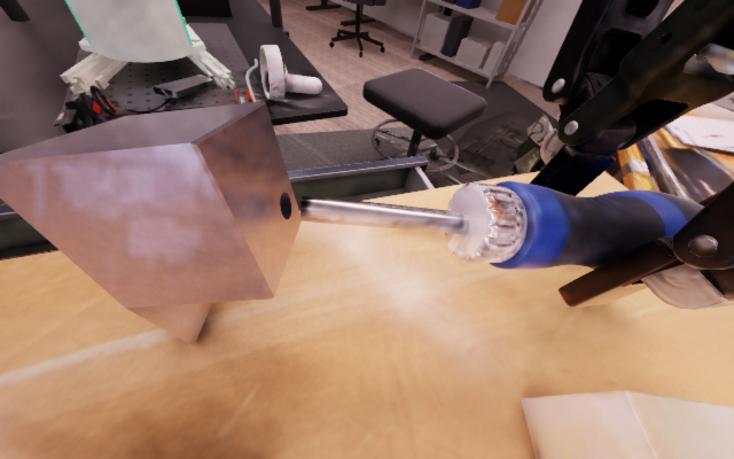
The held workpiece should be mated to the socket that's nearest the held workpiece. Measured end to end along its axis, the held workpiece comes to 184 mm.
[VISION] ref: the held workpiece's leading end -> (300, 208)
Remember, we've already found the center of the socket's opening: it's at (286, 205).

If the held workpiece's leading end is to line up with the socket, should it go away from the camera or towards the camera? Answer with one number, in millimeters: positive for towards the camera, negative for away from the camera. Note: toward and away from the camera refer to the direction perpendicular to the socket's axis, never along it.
-3.1
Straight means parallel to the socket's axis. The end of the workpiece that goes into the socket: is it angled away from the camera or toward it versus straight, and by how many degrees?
Toward the camera, 16°
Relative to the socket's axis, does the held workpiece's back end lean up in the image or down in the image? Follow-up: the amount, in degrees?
down, 10 degrees
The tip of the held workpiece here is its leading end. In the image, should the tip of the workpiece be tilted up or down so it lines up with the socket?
down
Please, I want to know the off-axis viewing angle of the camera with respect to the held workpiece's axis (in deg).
89 degrees
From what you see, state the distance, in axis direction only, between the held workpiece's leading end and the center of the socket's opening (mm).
5.6 mm
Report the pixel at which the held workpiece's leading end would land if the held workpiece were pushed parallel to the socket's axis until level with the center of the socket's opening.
(282, 209)
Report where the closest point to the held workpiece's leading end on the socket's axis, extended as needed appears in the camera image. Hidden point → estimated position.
(303, 204)
